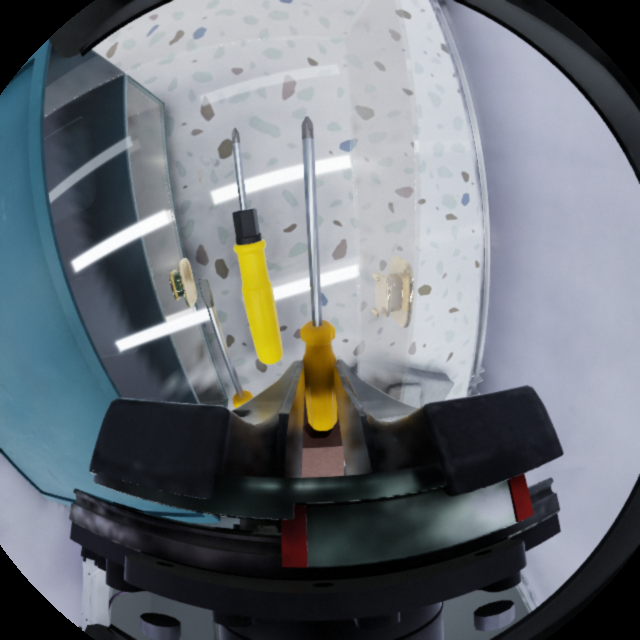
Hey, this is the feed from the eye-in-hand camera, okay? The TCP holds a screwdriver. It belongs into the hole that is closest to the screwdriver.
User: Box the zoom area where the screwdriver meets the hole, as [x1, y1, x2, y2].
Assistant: [260, 310, 420, 470]
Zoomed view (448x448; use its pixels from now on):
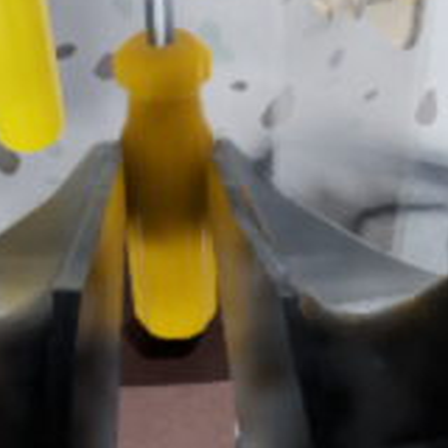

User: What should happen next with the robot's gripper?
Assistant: Tilt the screwdriver's back end 3 degrees towards the camera, pivoting on its leading end. Move the screwdriver 2.6 mm left and 2.5 mm away from the camera. Then slide it straight in.
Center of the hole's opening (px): (165, 329)
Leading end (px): (175, 314)
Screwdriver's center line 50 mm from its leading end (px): (165, 128)
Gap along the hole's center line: 8.2 mm
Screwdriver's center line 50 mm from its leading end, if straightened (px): (164, 135)
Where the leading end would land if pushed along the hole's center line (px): (177, 336)
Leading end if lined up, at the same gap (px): (163, 306)
